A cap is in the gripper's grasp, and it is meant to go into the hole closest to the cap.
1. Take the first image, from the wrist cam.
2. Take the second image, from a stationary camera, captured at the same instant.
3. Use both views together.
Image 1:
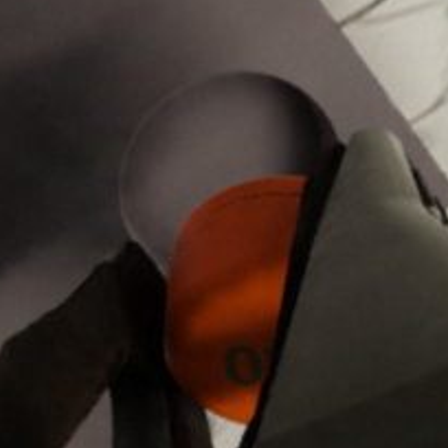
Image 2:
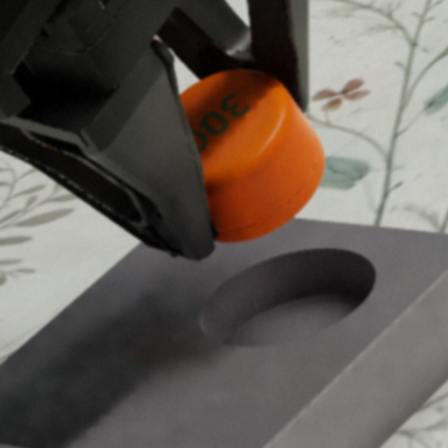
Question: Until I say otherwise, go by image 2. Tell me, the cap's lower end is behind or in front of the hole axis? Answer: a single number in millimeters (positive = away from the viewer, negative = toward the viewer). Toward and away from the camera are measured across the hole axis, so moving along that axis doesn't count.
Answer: -2.1
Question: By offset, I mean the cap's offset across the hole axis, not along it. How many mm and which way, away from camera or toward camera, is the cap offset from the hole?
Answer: 2.1 mm toward the camera.
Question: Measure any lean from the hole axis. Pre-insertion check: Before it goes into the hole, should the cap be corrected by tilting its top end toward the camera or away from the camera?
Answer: Its top end should be tilted 18° away from the camera.
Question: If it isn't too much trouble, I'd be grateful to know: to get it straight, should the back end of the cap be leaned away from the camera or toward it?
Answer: Away
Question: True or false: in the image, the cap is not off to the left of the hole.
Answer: True
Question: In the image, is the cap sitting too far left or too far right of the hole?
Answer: Right
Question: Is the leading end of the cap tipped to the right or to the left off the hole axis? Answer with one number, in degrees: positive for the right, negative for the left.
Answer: 12
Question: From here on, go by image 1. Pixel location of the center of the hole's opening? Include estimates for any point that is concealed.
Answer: [233, 182]
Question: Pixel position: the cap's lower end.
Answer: [283, 265]
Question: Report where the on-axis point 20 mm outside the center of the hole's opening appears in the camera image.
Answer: [267, 230]
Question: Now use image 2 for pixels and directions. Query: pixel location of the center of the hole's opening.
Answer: [287, 296]
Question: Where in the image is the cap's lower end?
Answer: [253, 181]
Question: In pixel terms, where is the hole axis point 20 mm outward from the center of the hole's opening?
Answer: [259, 210]
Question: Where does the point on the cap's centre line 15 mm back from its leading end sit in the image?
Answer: [221, 132]
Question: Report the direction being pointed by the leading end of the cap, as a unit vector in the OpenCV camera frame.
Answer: [0.43, 0.59, 0.69]
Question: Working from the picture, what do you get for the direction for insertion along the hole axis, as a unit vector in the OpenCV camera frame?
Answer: [0.29, 0.84, 0.45]
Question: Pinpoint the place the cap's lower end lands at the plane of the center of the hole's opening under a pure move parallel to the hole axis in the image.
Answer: [291, 300]
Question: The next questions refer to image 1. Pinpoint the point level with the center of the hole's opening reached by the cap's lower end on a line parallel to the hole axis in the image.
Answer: [235, 195]
